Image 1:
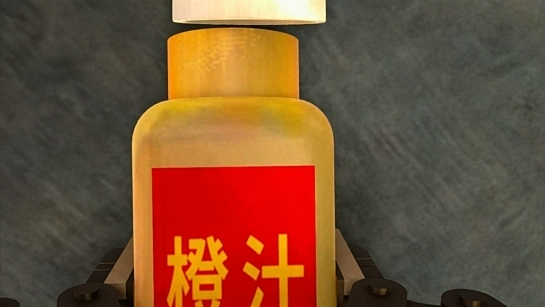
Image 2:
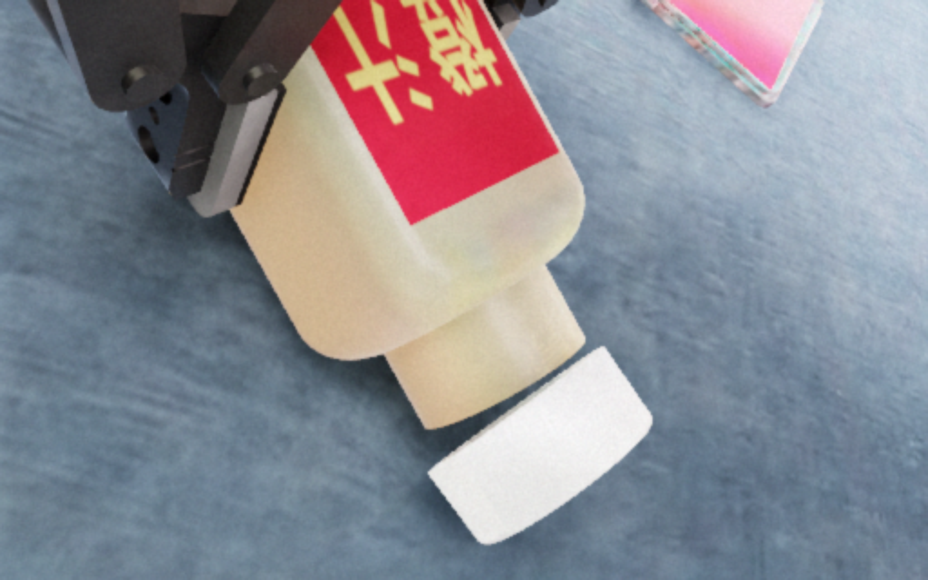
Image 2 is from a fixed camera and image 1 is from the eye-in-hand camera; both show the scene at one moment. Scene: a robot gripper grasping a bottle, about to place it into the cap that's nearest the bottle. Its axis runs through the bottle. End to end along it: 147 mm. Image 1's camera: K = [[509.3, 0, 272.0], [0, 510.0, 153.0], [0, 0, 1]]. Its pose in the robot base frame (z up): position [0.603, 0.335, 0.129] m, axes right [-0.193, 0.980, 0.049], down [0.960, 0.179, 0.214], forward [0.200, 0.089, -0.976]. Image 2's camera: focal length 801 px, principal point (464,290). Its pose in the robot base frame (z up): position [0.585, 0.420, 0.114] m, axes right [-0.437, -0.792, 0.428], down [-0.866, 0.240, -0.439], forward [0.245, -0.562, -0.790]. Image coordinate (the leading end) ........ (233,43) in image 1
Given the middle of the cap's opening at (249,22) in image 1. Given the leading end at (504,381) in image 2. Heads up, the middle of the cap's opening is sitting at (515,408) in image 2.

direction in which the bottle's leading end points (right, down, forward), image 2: [0.48, 0.87, 0.04]
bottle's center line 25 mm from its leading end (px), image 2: (440,266)

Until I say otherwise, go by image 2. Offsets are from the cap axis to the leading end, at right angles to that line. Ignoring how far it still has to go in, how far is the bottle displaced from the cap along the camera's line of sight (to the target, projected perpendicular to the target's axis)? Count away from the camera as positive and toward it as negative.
+5.7 mm
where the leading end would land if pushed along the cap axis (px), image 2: (520,404)
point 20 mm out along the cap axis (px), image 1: (250,98)
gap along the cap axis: 5.3 mm

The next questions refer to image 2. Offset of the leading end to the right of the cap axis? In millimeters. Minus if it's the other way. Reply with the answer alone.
1.3

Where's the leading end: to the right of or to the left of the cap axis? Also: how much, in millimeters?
1.3 mm right
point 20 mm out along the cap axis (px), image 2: (452,320)
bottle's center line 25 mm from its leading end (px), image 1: (235,135)

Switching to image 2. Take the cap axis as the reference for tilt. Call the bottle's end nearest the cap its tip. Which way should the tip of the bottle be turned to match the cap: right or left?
Right

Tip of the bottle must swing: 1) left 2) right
2
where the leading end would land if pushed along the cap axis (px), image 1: (233,22)

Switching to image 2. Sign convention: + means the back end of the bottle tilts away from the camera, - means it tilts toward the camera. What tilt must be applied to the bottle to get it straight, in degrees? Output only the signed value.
+10

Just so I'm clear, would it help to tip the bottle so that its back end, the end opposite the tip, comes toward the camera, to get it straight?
No
